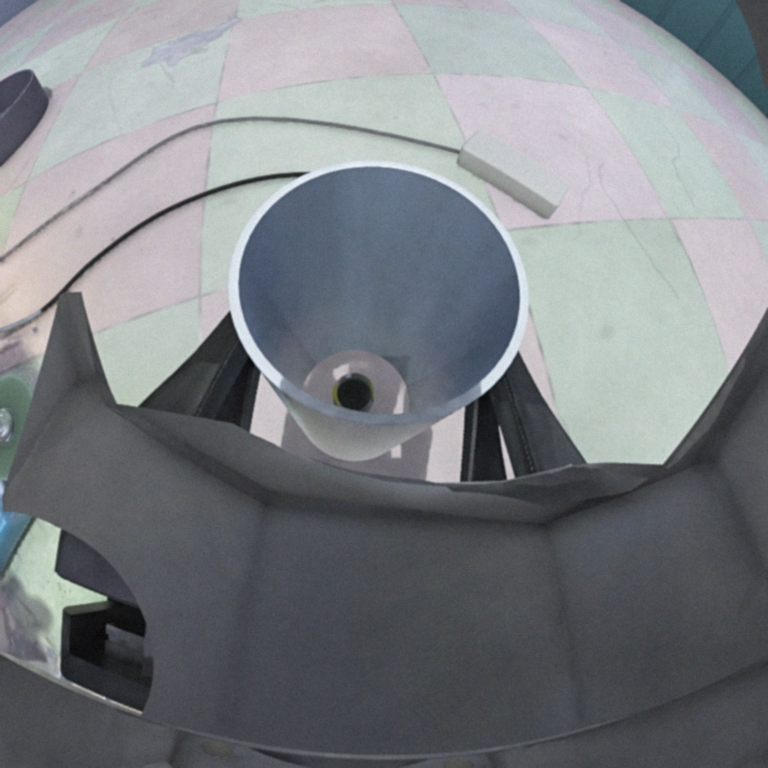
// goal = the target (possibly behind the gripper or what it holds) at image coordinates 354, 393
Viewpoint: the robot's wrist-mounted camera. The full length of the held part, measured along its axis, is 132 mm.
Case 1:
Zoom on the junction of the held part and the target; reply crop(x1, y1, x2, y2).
crop(250, 340, 440, 530)
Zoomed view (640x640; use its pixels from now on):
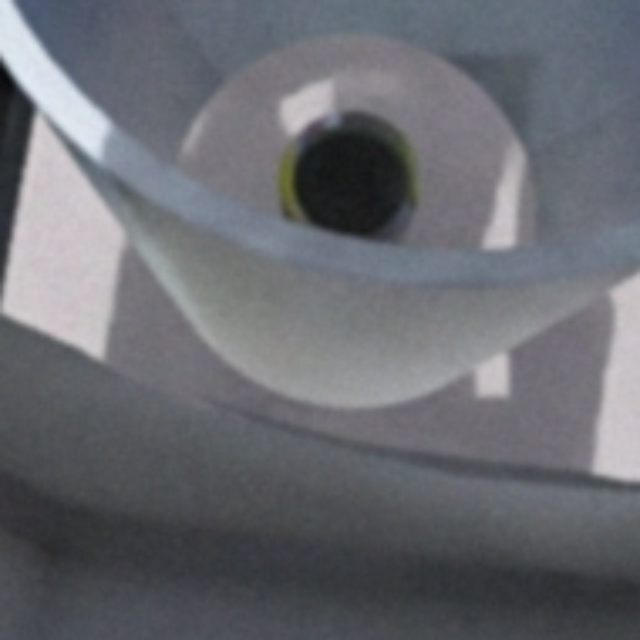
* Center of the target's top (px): (350, 178)
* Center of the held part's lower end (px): (353, 209)
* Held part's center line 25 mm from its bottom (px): (361, 173)
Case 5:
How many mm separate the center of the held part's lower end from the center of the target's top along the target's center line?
Can't tell exactly from nearly end-on: roughly 0 to 18 mm. A look from the side would settle it.
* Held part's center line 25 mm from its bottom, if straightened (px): (359, 173)
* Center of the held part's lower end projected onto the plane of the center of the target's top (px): (351, 220)
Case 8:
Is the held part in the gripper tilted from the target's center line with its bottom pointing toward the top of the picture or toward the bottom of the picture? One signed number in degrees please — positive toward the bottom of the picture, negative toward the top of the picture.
0
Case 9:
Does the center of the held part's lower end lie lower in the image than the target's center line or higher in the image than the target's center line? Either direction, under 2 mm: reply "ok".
Lower
